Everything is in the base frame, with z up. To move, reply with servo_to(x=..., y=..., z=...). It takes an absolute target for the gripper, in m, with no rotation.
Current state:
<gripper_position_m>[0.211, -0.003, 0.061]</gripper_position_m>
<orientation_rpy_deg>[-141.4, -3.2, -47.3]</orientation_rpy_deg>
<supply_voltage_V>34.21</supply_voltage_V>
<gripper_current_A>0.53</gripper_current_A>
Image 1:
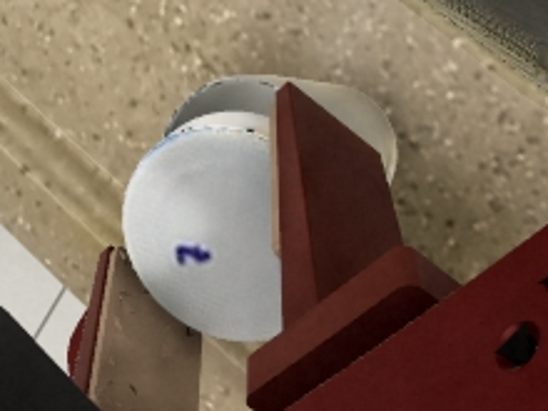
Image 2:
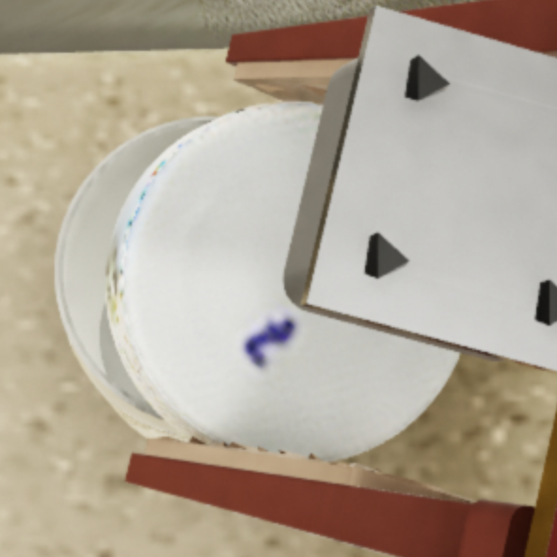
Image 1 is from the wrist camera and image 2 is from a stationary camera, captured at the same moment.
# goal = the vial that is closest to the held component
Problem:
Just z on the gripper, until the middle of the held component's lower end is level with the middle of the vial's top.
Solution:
servo_to(x=0.211, y=-0.003, z=0.053)
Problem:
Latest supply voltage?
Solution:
34.21 V
